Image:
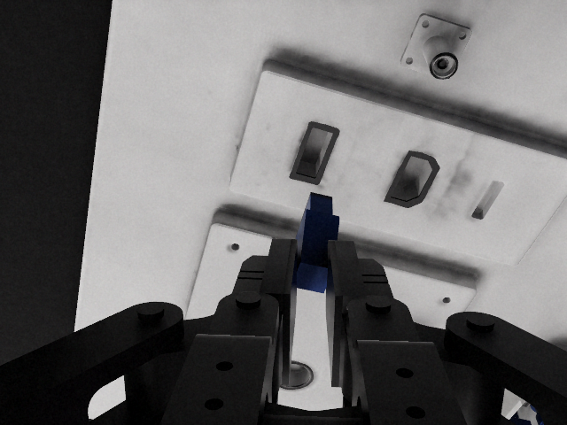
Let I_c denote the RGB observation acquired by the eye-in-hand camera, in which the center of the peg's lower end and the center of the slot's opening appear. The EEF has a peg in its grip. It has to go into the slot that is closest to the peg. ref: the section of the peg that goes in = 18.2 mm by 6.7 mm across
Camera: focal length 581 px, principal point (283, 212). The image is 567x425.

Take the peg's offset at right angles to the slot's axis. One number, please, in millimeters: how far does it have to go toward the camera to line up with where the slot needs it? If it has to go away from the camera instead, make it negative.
+3.0 mm

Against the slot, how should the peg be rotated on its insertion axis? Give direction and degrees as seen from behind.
Clockwise 3°

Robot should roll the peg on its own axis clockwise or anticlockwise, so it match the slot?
clockwise

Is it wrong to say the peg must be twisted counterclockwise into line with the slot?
Yes

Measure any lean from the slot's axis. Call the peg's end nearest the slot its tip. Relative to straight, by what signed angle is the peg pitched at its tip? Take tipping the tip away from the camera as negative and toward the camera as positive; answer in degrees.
+3°

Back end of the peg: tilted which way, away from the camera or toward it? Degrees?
Away from the camera, 3°

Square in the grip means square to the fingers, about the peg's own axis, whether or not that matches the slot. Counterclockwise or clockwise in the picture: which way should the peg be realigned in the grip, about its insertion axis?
counterclockwise

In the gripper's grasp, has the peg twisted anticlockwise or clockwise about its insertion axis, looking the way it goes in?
Clockwise
